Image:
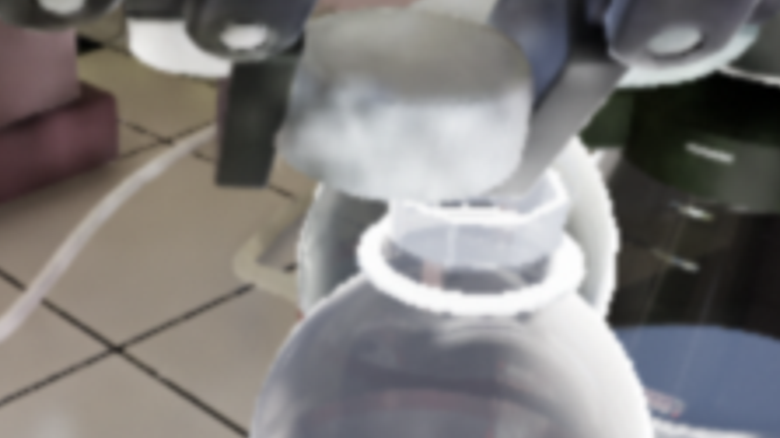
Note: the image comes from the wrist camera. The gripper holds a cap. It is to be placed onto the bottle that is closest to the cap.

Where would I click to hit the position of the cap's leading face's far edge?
[402, 88]
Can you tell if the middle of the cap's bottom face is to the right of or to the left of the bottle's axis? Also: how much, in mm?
11.4 mm left
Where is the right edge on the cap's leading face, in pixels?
[519, 157]
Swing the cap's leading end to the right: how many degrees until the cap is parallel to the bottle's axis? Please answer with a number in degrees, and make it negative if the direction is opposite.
5
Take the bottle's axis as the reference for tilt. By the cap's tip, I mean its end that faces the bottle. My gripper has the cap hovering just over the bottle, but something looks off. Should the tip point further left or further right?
Further right.
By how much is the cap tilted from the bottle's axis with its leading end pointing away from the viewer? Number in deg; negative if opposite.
4
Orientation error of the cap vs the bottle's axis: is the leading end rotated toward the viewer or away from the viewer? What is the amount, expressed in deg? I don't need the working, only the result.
4° away
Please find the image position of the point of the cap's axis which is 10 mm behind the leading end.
[407, 63]
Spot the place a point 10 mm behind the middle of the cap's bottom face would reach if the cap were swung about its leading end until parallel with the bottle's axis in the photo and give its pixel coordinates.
[399, 61]
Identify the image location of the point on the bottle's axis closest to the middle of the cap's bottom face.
[492, 81]
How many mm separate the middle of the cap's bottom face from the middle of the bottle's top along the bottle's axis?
15.2 mm
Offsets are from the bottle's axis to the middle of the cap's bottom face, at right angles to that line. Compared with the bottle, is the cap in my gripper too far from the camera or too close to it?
It's too close to the camera.
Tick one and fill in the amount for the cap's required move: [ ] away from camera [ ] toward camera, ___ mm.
Away from camera, 21.3 mm
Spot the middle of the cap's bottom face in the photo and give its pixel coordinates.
[392, 141]
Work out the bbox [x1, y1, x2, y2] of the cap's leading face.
[270, 86, 519, 205]
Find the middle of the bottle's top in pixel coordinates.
[478, 185]
